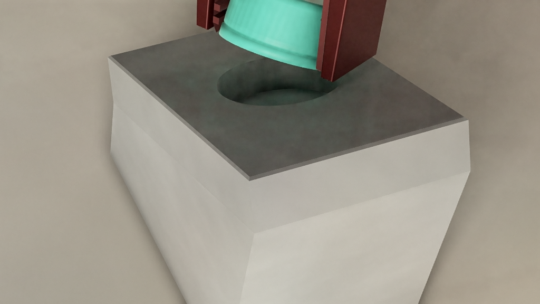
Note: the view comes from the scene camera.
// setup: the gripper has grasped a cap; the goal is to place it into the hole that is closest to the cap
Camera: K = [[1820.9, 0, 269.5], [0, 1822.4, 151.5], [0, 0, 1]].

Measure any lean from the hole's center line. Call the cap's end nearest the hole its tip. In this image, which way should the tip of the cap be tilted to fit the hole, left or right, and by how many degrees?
Right, 22.3 degrees
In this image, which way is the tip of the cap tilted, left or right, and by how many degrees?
Left, 22.3 degrees
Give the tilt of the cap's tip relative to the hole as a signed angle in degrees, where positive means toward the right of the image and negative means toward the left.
-22.3°
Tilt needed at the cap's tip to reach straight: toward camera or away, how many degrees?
Away, 12.2°
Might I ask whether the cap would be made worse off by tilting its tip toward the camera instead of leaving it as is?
Yes
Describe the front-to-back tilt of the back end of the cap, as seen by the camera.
Leaning away from the camera
